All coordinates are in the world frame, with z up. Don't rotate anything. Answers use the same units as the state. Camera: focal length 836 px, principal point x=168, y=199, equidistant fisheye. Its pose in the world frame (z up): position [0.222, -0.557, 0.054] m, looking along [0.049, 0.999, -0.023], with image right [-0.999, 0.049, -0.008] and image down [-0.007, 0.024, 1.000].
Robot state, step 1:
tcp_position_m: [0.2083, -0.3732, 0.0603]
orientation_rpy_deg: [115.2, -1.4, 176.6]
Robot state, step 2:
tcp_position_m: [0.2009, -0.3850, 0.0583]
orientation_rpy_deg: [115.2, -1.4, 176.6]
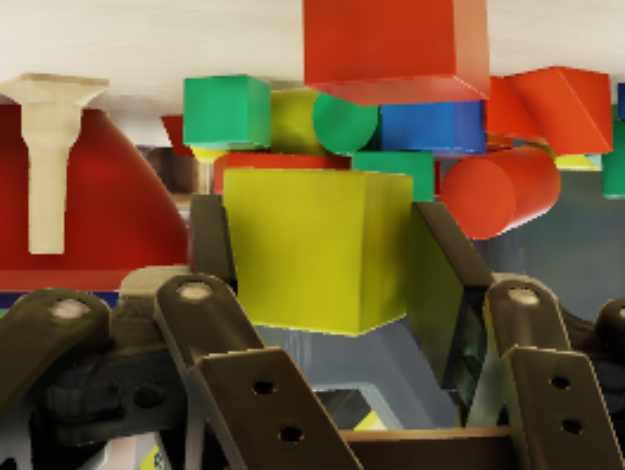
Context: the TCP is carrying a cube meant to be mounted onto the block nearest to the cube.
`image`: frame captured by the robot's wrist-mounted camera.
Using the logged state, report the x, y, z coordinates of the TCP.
[0.2009, -0.3850, 0.0583]
